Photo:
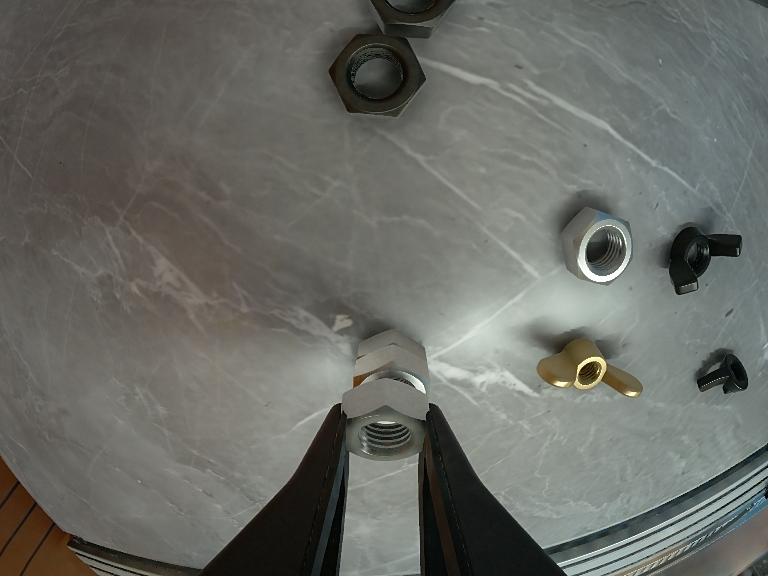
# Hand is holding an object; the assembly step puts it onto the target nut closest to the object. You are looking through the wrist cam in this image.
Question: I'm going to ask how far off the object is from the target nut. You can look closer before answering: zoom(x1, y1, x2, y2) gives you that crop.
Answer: zoom(280, 310, 460, 490)
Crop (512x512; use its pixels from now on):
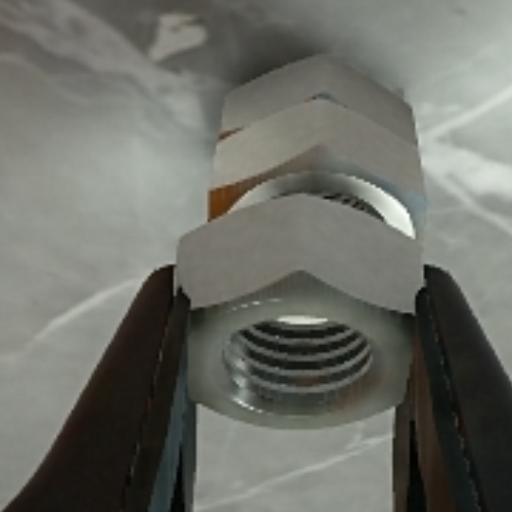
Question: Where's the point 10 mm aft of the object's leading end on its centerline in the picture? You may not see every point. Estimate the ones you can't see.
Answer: (297, 354)
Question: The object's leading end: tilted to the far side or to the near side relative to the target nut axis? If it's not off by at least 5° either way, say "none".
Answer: near side
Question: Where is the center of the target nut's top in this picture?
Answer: (315, 254)
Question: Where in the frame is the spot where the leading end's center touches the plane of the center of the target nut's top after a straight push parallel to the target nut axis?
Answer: (299, 236)
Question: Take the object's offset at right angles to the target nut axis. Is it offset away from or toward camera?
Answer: Toward
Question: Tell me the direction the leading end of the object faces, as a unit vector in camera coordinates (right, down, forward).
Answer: [0.01, -0.53, 0.85]
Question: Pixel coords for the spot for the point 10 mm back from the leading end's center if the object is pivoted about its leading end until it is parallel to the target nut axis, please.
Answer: (296, 341)
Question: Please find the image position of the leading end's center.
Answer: (298, 274)
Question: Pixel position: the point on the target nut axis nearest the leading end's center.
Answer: (315, 293)
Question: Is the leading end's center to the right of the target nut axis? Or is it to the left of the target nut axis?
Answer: left
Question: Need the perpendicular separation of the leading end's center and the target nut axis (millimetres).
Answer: 3.0 mm
